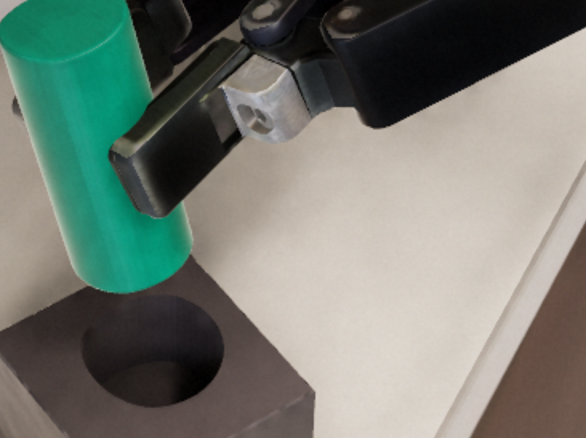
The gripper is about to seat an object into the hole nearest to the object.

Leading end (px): (133, 253)
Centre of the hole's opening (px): (153, 349)
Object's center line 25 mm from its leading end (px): (106, 165)
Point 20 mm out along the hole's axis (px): (151, 295)
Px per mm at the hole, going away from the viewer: 3.4
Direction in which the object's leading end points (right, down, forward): [0.16, 0.74, 0.66]
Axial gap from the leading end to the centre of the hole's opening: 33.4 mm
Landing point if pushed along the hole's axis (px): (137, 346)
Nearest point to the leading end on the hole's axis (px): (150, 256)
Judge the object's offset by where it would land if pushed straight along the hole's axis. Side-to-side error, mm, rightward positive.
-3.7 mm
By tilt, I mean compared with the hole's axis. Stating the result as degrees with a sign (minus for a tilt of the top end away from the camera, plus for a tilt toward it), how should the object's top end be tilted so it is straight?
+11°
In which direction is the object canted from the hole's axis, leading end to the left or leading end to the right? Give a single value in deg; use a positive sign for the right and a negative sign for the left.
12
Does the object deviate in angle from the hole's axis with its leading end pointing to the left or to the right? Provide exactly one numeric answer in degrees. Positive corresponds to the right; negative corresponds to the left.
12
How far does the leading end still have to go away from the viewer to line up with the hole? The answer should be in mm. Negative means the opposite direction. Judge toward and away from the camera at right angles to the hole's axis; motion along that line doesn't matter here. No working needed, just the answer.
-1.1
